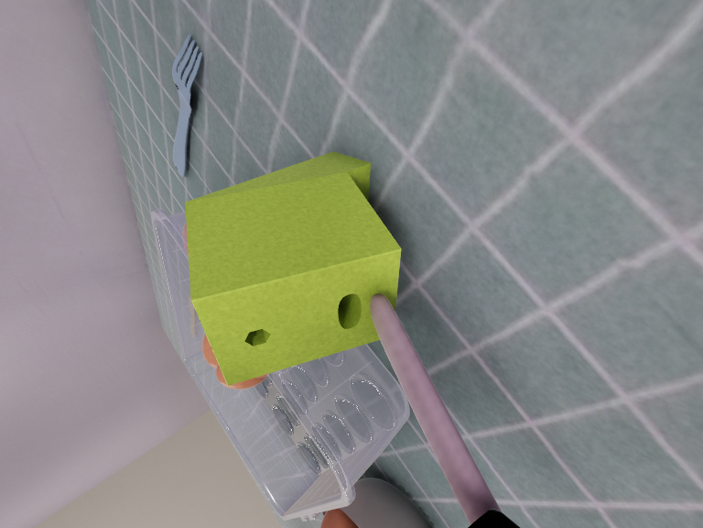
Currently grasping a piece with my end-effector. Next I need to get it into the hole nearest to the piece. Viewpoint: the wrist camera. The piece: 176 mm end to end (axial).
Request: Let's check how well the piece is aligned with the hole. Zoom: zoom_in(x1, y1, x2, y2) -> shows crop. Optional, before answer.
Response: zoom_in(270, 210, 510, 450)
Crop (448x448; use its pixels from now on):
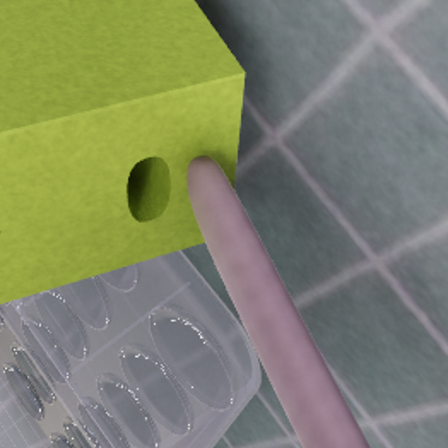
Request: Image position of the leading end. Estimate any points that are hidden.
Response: [195, 167]
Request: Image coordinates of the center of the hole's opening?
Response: [149, 190]
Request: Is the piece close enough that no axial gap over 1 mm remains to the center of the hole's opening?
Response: yes
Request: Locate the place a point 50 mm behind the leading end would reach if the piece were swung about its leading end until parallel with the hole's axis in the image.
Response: [326, 406]
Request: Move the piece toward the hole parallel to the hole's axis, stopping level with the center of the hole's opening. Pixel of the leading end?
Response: [195, 167]
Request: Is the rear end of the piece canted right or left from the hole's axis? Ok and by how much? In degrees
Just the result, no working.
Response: left, 1 degree
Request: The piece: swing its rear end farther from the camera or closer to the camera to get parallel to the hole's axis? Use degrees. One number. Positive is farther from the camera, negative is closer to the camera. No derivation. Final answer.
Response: 4
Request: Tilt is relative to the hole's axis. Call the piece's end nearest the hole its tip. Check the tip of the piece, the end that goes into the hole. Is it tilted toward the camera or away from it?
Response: Away from it
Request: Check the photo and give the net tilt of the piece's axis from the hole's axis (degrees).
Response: 4 degrees
